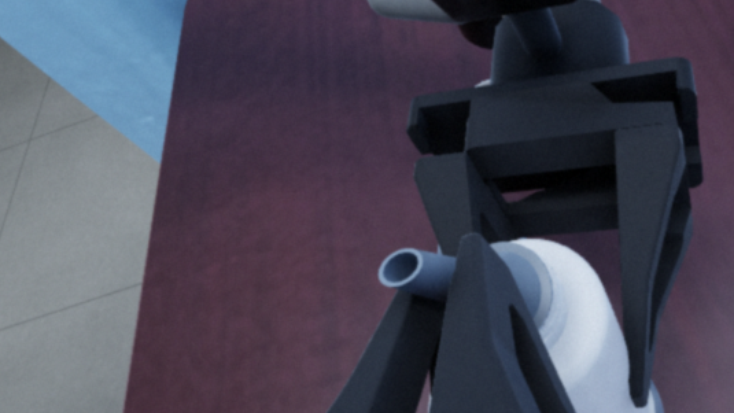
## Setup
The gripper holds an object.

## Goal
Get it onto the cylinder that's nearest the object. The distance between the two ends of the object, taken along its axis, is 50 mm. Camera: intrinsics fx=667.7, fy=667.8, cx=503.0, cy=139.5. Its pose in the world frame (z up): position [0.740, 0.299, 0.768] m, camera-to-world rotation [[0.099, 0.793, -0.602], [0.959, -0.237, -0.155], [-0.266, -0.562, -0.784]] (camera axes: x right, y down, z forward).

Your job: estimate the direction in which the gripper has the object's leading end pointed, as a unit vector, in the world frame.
[-0.27, 0.13, -0.95]
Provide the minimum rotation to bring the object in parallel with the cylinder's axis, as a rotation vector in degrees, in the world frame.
[-7, -16, 0]
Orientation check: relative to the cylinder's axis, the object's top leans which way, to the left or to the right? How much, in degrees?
left, 6°
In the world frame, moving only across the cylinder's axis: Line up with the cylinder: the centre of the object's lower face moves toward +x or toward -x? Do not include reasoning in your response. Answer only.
-x
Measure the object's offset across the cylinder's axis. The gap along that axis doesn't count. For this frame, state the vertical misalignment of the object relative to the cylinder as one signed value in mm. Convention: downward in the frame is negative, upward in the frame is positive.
-3.2 mm
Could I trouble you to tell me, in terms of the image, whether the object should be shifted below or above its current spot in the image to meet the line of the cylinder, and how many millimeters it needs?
Above, 3.2 mm
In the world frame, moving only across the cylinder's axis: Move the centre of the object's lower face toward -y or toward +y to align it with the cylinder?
-y
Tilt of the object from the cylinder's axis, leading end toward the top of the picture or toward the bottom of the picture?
up
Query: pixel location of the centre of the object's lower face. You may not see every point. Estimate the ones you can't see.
[503, 293]
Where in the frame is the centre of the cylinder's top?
[504, 292]
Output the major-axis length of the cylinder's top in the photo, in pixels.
108 px
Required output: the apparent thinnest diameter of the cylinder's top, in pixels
96 px
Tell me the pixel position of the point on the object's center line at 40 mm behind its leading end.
[421, 272]
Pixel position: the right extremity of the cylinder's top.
[557, 286]
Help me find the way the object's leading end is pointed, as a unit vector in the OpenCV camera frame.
[0.35, 0.29, 0.89]
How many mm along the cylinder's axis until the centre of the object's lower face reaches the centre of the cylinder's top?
6.7 mm
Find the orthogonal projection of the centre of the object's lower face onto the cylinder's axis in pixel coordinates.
[496, 280]
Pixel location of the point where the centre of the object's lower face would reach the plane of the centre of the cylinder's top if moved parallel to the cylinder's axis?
[511, 304]
